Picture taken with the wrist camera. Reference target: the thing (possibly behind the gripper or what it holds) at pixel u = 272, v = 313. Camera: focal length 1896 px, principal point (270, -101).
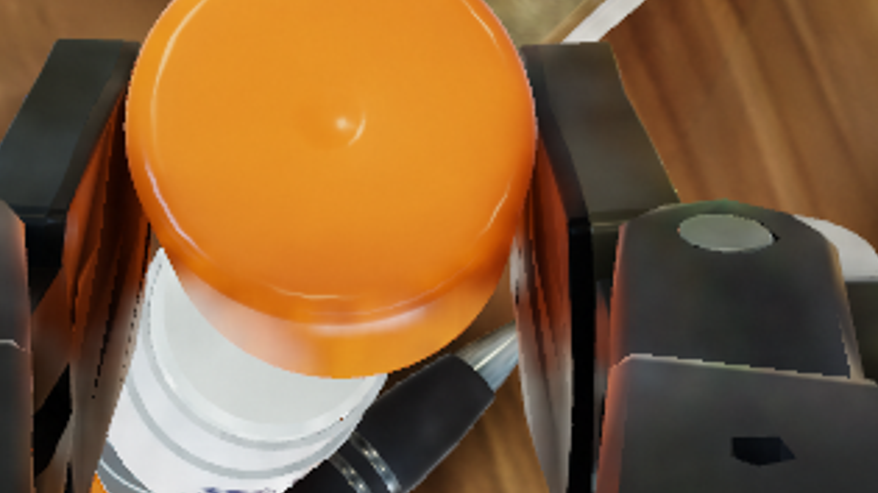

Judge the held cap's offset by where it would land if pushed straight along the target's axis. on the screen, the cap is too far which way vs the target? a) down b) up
b
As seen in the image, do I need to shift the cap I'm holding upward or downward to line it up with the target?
downward
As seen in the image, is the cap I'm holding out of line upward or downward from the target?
upward
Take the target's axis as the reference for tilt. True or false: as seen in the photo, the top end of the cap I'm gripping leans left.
True
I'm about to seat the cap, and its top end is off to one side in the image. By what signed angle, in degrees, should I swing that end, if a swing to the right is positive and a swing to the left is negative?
10°
